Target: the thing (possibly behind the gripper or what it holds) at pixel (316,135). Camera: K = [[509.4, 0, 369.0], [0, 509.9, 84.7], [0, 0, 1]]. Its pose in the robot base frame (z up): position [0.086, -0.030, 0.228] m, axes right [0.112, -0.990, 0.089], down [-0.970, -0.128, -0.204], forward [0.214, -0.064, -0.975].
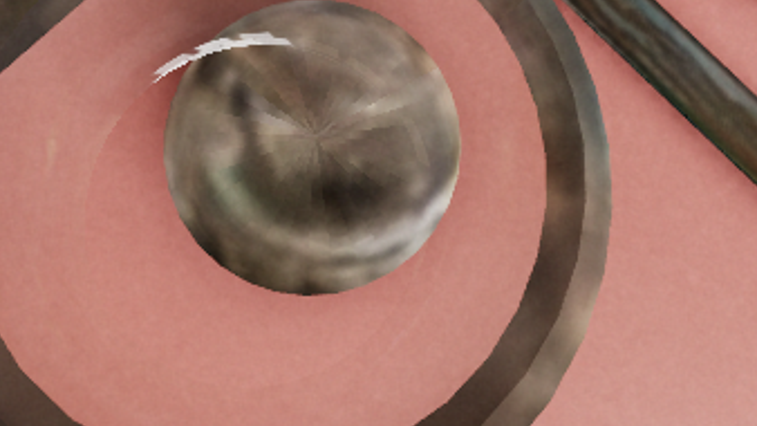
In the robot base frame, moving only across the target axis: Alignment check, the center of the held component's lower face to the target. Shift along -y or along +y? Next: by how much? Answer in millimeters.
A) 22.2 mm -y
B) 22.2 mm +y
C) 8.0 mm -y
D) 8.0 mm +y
C
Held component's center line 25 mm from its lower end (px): (274, 182)
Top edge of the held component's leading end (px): (273, 38)

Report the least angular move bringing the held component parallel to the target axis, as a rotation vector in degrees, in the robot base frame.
[-7, -8, 0]
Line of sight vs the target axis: 6°

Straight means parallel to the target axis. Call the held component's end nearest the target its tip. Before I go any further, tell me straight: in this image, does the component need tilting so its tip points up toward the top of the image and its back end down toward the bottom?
Yes

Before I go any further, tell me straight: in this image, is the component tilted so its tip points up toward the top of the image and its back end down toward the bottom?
No
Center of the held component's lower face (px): (267, 199)

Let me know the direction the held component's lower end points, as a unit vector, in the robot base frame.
[-0.13, 0.13, -0.98]
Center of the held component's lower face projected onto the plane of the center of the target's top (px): (271, 198)

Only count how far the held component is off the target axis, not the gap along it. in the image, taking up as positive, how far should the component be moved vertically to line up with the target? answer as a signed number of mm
+14.0 mm

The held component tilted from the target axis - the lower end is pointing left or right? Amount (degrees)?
8° left

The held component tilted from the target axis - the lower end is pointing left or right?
Left

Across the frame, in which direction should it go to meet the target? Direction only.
right
